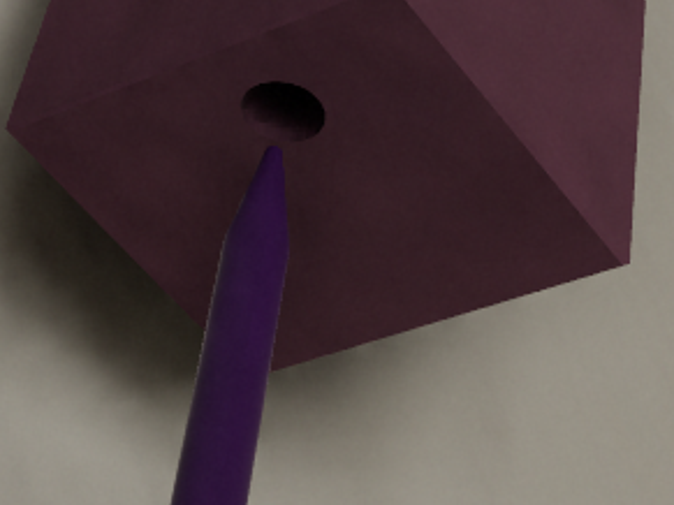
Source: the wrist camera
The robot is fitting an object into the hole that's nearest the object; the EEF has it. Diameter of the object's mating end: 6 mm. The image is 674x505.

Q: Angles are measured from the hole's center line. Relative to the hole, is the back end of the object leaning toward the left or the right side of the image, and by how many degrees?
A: Toward the right side, 1.5 degrees
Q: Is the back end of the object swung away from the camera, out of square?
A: No
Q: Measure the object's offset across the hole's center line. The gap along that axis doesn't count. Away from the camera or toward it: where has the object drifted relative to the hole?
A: Away from it
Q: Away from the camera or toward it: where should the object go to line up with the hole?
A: Toward it
